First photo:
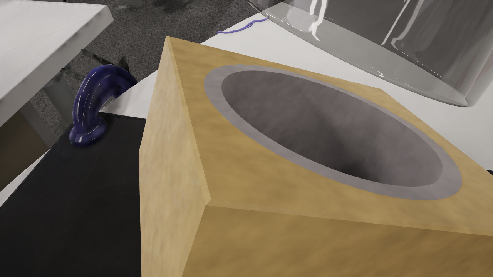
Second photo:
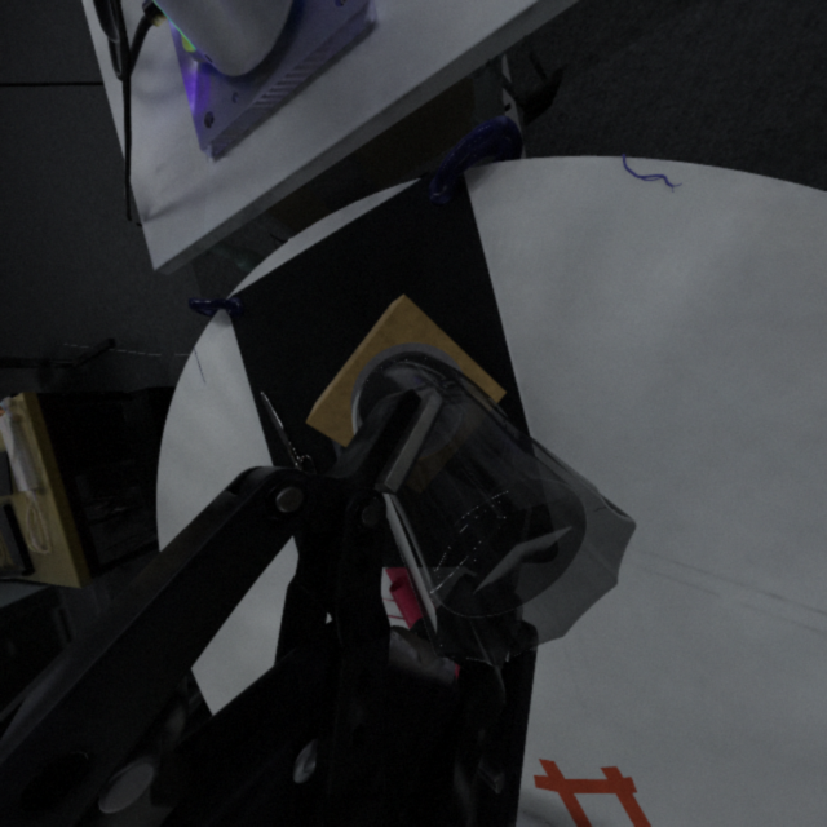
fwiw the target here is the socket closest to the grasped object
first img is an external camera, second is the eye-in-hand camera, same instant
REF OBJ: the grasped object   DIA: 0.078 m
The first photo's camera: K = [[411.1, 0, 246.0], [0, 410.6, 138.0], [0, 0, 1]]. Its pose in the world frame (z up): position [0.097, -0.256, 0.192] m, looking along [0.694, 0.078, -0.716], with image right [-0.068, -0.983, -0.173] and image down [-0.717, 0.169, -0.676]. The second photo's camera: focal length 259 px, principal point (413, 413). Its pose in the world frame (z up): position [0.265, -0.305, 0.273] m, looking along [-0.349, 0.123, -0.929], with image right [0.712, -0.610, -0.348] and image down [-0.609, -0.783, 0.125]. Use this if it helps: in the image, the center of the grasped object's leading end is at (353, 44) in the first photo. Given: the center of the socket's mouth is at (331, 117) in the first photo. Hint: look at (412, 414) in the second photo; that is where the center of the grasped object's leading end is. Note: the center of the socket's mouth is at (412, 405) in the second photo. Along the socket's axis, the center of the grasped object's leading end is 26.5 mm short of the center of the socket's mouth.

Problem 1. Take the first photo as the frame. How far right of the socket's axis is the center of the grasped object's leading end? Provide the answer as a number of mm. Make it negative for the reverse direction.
-2.9
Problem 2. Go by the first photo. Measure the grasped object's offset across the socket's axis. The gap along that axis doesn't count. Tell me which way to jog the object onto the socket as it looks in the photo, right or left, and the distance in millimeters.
Right, 2.9 millimeters
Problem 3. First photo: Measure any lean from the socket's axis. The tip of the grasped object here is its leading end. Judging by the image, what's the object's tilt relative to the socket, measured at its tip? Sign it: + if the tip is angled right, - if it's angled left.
-5°
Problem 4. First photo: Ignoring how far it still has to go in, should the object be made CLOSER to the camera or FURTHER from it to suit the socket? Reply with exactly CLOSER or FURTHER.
FURTHER
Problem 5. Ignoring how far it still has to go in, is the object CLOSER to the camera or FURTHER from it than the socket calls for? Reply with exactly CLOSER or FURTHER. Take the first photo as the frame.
CLOSER
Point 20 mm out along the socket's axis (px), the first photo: (354, 64)
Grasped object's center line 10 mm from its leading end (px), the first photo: (369, 14)
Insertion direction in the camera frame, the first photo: [-0.31, 0.86, 0.42]
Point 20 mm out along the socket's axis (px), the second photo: (418, 412)
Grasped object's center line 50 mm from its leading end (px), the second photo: (439, 451)
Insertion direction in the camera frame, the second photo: [-0.22, -0.29, 0.93]
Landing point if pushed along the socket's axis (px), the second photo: (404, 404)
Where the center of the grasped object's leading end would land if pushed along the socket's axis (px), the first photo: (321, 119)
